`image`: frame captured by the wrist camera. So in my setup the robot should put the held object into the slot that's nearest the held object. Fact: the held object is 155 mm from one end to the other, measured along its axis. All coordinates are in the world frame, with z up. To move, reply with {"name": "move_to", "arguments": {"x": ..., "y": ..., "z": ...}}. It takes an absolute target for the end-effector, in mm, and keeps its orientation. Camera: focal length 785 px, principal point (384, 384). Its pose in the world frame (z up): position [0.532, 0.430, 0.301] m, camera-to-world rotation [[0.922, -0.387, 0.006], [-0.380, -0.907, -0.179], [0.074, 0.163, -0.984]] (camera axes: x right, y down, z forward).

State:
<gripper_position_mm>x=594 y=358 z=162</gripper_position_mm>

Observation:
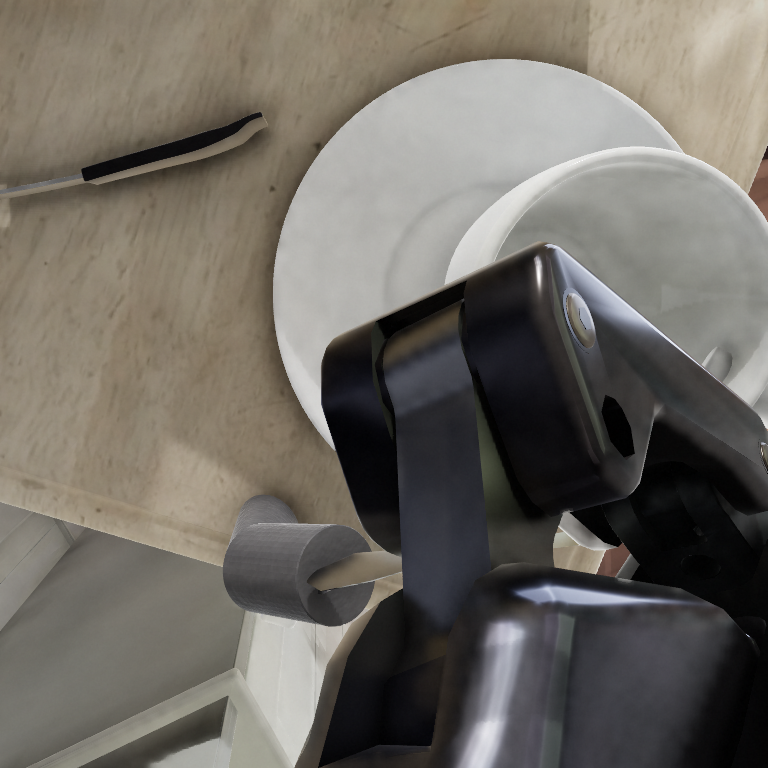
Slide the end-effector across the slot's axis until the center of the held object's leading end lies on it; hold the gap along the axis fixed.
{"name": "move_to", "arguments": {"x": 602, "y": 351, "z": 155}}
